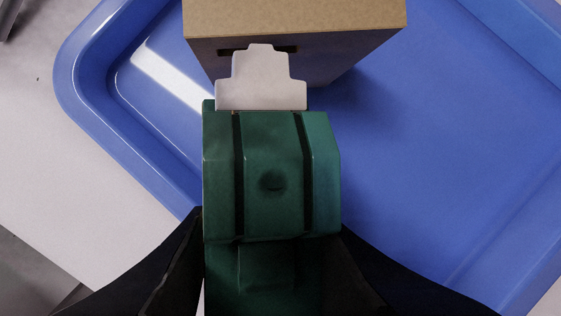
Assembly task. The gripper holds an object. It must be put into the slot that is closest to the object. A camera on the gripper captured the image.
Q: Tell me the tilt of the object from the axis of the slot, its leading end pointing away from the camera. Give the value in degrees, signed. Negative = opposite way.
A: 1
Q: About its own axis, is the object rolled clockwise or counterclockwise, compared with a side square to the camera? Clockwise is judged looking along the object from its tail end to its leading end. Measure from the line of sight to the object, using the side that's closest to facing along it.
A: Clockwise
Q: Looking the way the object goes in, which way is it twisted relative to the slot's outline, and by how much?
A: Clockwise, 8°
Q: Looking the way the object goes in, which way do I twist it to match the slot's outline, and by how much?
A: Counterclockwise, 8°
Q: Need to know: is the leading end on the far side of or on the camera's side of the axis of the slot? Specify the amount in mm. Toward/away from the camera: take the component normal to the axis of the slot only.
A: Camera's side, 14.2 mm
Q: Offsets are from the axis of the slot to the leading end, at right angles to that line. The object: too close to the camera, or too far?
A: Too close
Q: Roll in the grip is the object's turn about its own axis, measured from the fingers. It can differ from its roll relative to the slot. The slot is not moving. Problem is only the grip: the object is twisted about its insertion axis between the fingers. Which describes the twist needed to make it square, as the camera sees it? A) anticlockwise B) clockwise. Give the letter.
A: A
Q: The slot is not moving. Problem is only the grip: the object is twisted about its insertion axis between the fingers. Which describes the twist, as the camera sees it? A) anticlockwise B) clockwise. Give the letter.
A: B
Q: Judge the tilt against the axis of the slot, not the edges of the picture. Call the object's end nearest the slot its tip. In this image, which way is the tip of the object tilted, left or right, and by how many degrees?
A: Right, 2 degrees
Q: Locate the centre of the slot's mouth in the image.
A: (258, 51)
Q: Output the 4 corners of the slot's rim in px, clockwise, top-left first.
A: (215, 49), (301, 45), (297, 52), (217, 56)
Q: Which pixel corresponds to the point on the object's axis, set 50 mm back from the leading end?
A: (262, 182)
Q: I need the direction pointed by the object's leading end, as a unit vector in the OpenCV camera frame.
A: [-0.02, -1.00, 0.04]
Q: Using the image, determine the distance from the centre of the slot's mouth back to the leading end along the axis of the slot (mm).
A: 3.4 mm
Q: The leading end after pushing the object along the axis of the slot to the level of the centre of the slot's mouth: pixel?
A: (258, 37)
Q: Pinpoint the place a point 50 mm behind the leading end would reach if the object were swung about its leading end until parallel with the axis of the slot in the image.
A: (266, 182)
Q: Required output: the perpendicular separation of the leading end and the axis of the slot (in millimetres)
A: 14.2 mm
